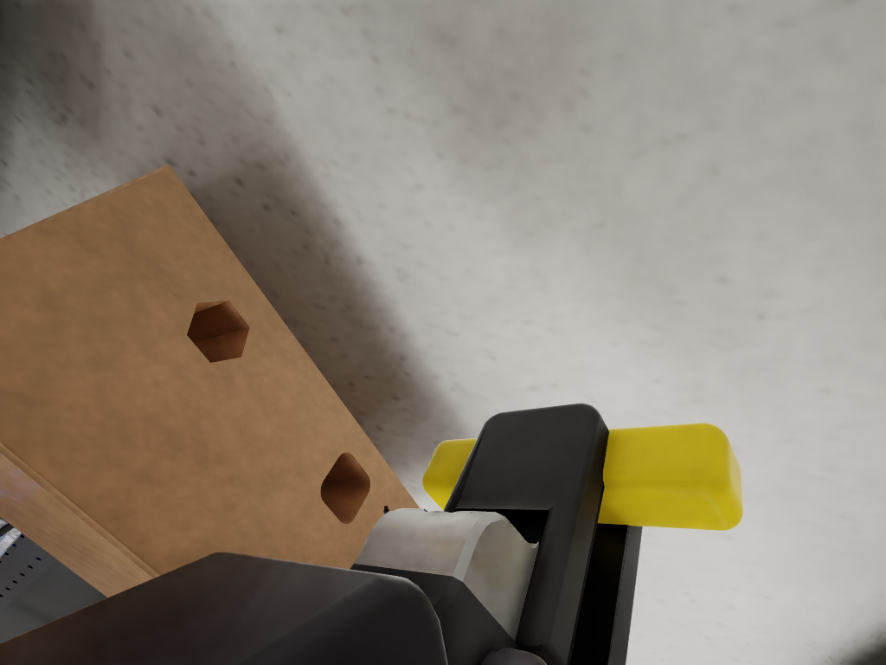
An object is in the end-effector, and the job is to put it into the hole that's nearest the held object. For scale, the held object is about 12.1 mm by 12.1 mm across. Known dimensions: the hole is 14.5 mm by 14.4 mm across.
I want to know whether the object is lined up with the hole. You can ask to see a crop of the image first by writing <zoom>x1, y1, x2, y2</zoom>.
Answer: <zoom>220, 115, 770, 665</zoom>
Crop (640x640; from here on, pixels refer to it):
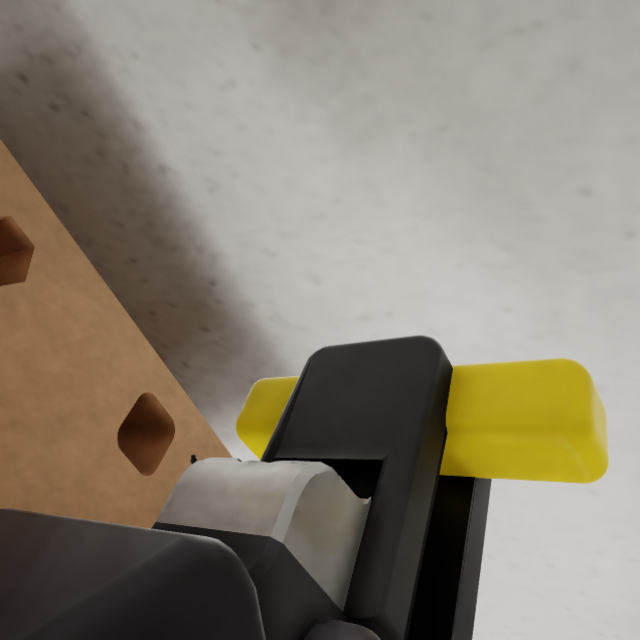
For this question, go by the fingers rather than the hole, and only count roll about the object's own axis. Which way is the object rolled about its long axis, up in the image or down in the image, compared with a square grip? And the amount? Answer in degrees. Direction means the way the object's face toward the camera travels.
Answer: 5° down
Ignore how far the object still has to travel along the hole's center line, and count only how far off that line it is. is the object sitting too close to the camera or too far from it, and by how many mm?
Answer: too close to the camera, 8 mm
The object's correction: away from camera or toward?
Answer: Away from the camera.
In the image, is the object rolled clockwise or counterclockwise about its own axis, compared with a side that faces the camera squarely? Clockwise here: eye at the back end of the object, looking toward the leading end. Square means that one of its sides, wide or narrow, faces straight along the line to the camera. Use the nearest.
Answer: Clockwise
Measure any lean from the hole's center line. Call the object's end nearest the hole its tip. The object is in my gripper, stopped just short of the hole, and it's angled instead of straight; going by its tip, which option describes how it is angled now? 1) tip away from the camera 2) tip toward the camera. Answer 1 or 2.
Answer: 1
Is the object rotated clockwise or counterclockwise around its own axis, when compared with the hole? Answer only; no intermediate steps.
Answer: Counterclockwise
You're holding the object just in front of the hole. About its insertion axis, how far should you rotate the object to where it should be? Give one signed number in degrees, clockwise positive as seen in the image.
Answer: +5°
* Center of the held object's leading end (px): [256, 421]
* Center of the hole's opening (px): [147, 433]
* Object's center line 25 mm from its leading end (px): [385, 420]
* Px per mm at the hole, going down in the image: 4.8
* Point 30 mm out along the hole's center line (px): [261, 432]
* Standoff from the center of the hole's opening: 0.035 m
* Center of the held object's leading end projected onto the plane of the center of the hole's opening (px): [119, 423]
